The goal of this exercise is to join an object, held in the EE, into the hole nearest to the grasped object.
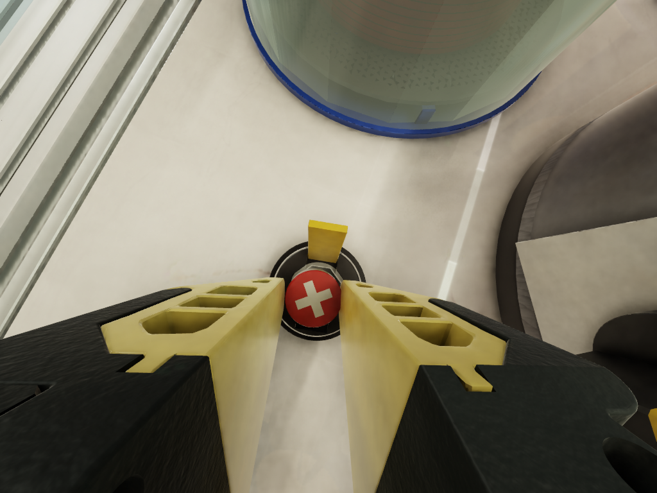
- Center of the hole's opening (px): (316, 294)
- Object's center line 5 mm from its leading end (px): (313, 297)

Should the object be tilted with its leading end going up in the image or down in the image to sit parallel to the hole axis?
Down

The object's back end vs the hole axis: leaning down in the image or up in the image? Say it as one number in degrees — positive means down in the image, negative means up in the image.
8
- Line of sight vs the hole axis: 4 degrees
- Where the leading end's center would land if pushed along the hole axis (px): (314, 292)

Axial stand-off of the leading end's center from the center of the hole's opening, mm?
Can't tell exactly from nearly end-on: probably 3 to 15 mm. A look from the side would settle it.
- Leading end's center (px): (313, 294)
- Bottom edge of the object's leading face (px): (313, 321)
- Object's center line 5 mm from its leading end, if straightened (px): (313, 295)

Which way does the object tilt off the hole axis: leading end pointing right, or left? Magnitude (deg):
Left, 2 degrees
